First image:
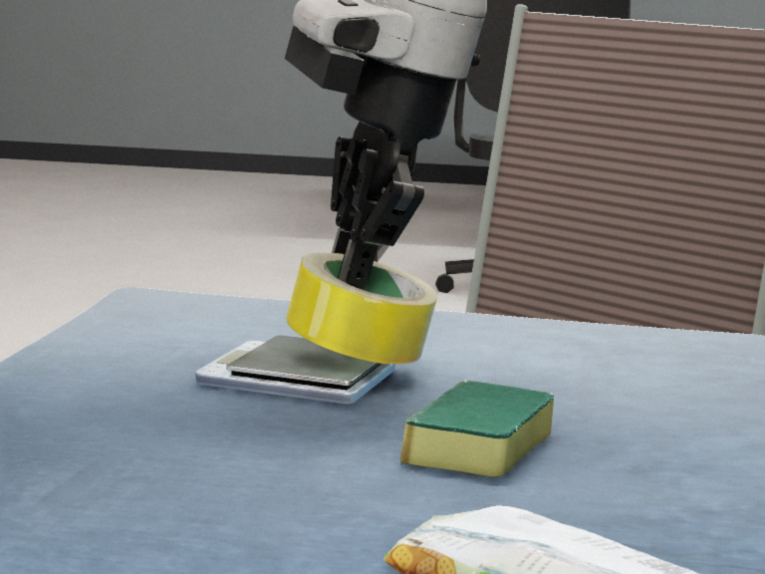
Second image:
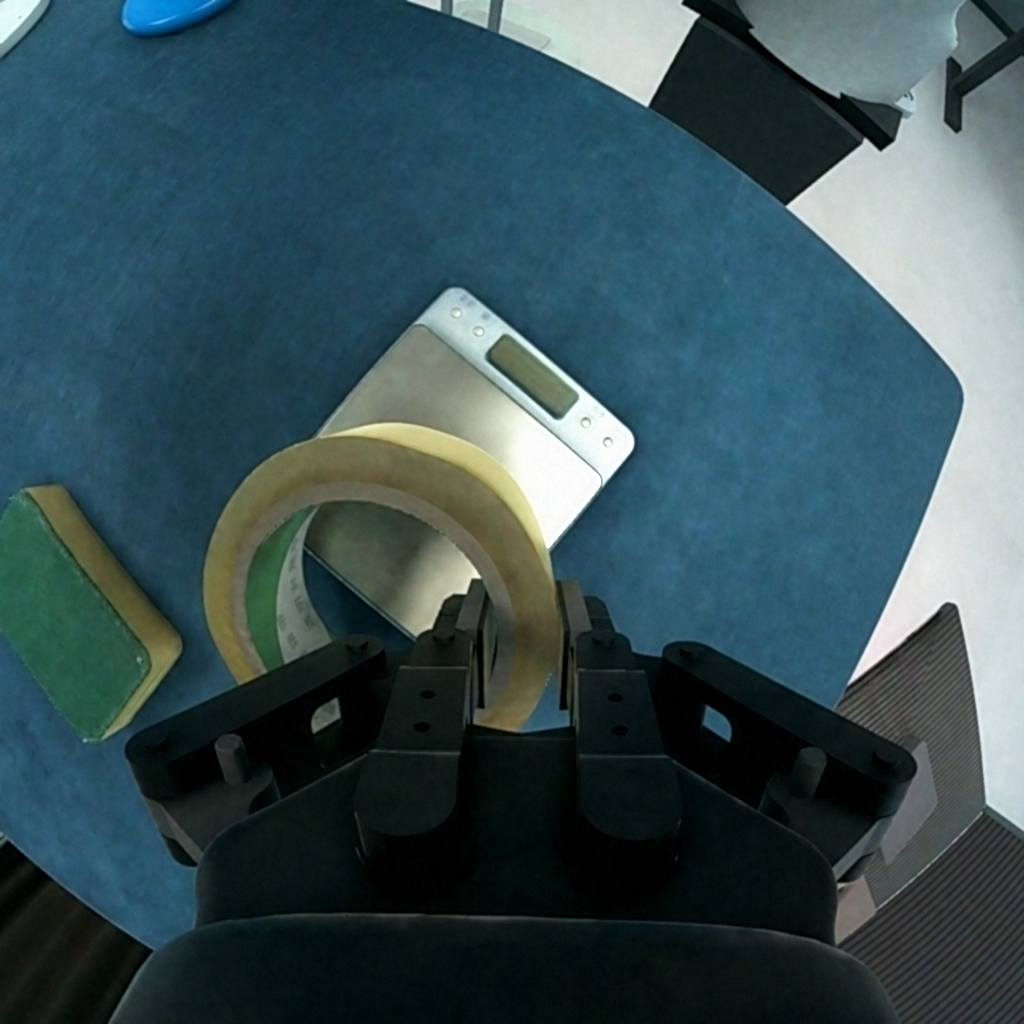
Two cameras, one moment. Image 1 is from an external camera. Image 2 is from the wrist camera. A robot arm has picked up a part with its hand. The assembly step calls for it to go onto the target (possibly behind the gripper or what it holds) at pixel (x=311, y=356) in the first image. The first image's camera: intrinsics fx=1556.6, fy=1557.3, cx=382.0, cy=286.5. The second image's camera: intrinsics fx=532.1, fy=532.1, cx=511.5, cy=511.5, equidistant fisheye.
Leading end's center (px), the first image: x=354, y=335
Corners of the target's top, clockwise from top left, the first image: x=223, y=365, x=276, y=334, x=395, y=348, x=350, y=382
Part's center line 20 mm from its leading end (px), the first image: x=361, y=311
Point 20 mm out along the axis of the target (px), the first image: x=312, y=330
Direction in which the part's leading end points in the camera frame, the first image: [-0.27, 0.93, 0.26]
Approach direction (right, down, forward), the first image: [-0.03, 0.97, 0.22]
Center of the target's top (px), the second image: x=431, y=492
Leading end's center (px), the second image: x=399, y=574
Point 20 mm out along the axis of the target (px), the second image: x=428, y=491
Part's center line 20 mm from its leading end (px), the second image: x=385, y=596
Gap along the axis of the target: 17.0 mm
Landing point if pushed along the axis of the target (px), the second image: x=403, y=568
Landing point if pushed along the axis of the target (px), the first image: x=353, y=358
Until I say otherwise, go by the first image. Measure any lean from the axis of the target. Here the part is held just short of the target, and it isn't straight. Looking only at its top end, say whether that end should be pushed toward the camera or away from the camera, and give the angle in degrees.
Away from the camera, 3°
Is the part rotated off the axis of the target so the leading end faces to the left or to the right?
Left
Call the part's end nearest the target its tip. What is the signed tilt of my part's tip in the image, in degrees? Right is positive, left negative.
-14°
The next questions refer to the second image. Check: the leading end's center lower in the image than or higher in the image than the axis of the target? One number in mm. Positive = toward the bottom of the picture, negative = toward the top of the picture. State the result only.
29.2
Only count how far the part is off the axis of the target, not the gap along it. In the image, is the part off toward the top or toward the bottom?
Bottom
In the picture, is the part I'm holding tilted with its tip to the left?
No
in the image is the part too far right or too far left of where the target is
too far left
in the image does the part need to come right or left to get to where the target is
right
